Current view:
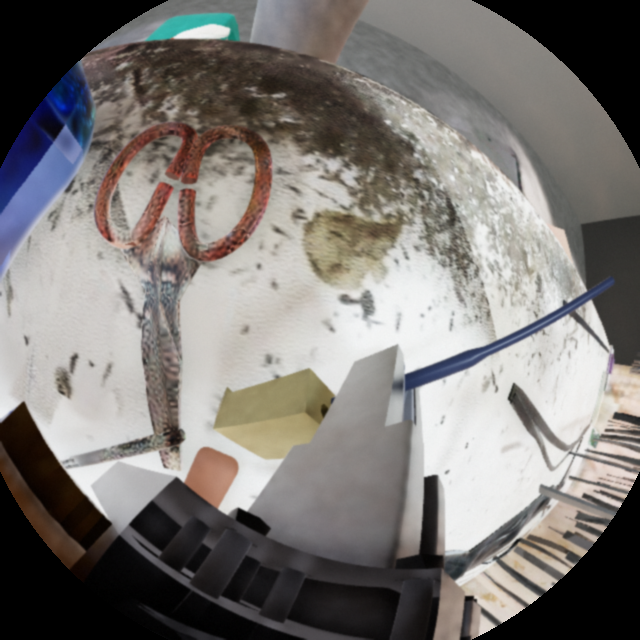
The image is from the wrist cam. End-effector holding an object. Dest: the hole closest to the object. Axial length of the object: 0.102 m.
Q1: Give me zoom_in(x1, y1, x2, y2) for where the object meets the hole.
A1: zoom_in(270, 350, 370, 450)
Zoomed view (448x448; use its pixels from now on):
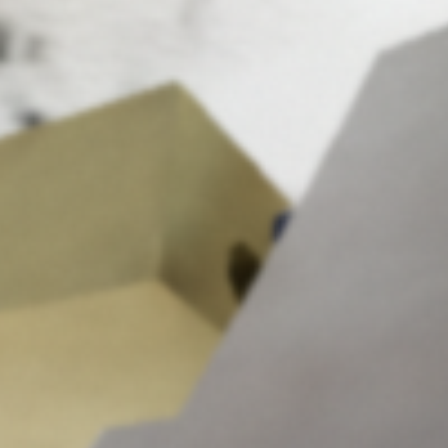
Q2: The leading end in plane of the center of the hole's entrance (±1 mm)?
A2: No
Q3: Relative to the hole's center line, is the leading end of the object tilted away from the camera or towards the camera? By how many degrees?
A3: Away, 7°
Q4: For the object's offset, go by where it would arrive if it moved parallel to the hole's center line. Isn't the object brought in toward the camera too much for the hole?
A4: Yes
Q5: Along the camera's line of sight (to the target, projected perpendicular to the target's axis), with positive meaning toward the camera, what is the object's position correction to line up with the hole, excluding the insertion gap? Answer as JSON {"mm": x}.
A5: {"mm": -2.2}
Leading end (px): (290, 242)
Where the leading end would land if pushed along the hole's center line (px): (229, 257)
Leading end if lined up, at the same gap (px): (308, 265)
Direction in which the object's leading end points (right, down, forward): [-0.80, 0.39, 0.45]
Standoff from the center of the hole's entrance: 5.4 mm
